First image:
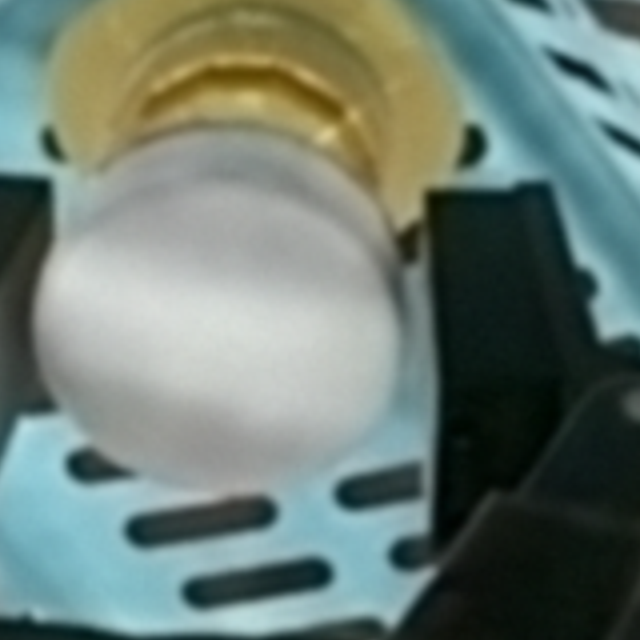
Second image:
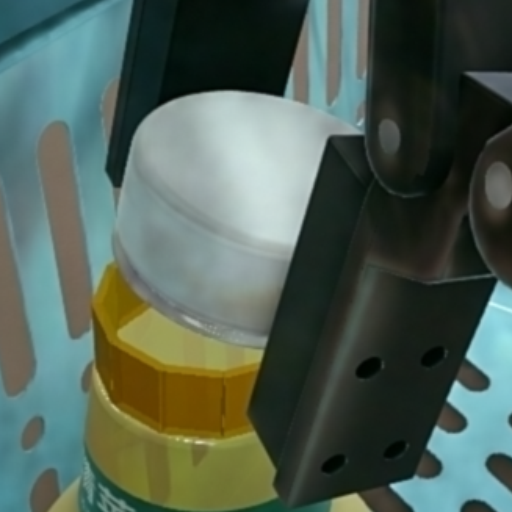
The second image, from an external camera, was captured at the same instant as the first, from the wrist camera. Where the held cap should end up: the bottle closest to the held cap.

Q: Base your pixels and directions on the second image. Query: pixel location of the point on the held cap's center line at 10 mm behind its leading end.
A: (268, 205)

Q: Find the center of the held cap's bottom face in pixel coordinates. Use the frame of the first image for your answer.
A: (230, 277)

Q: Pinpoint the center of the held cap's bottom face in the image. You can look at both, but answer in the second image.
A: (253, 259)

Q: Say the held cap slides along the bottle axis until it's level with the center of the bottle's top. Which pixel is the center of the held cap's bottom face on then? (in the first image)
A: (233, 261)

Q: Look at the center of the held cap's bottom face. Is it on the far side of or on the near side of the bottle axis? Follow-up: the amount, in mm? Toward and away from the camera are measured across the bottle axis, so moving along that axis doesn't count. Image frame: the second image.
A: 1.5 mm to the far side

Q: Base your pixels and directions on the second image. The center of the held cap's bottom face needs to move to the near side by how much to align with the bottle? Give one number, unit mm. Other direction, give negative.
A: 1.5

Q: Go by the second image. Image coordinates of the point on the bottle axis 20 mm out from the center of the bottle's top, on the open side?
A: (216, 186)

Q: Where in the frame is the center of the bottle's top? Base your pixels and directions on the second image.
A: (213, 297)

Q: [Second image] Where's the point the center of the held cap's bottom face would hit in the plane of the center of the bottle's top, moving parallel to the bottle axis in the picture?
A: (251, 292)

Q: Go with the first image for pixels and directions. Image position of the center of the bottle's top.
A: (239, 216)

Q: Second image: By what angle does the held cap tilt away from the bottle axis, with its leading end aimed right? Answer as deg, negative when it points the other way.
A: -9.5

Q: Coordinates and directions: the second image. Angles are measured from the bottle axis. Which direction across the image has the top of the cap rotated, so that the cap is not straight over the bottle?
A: Right

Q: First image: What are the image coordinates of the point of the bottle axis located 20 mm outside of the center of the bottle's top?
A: (232, 265)

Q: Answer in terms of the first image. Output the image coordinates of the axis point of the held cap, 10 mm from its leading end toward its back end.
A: (222, 318)

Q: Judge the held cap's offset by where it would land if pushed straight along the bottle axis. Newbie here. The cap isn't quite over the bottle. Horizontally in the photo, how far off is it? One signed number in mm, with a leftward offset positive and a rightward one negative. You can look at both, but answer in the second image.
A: -5.4 mm

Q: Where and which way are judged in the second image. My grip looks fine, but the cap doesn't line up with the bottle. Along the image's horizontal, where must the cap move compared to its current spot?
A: To the left of it.

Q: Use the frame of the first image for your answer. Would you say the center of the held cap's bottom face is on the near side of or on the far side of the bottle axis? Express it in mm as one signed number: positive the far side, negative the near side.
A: 5.6
